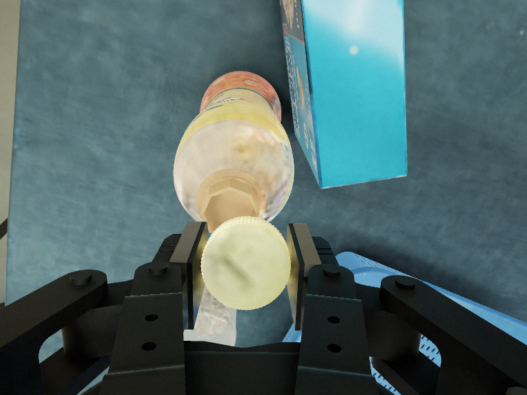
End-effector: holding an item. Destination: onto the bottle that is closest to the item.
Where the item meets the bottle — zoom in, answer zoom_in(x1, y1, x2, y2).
zoom_in(140, 150, 330, 340)
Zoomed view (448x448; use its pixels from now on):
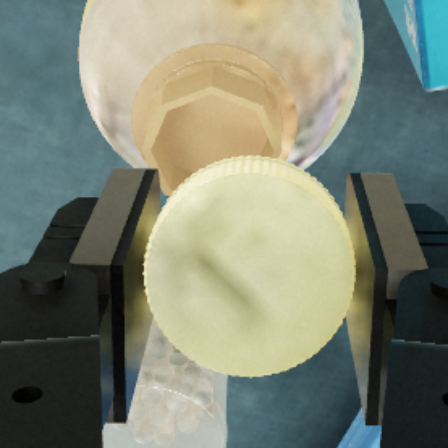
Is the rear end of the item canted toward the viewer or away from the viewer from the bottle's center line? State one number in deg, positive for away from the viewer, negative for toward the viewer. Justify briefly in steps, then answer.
If it were straight, the item would be seen about 32° from end-on
It's seen about 12° from end-on
Its rear end leans 32 - 12 = 20° toward the viewer, so its leading end points away from the viewer
Answer: -20
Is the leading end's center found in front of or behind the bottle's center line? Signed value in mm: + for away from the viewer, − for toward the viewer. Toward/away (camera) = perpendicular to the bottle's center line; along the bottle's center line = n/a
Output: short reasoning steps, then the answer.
Leading end at [251, 254], bottle at [212, 151]
Gap along the axis ≈ 32.1 mm
Pushed straight on, it lands at [249, 160]
Its miss has a component of 8.5 px away from the viewer
Scale that way ≈ 4.96 px/mm
Offset = 8.5 / 4.96 = 1.7 mm
Answer: 1.7
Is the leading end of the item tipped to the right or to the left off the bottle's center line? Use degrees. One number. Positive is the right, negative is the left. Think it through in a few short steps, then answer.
Leading end at [251, 254]
10 mm back along its center line: [251, 269]
If it were straight, that would be at [251, 291]
The difference has a component of 1.2 px to the left
At about 7.03 px/mm, that's 1.2 / 7.03 = 0.2 mm
Its rear end leans asin(0.2 / 10) = 1° that way, so its leading end points to the right
Answer: 1
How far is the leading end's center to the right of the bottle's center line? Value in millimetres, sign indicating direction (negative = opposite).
6.7
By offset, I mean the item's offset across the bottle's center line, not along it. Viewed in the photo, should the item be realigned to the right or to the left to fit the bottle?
Left
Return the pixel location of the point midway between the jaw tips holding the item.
[251, 244]
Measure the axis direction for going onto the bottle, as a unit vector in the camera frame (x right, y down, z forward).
[-0.05, -0.40, 0.91]
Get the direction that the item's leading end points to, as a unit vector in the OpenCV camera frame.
[-0.04, -0.07, 1.00]
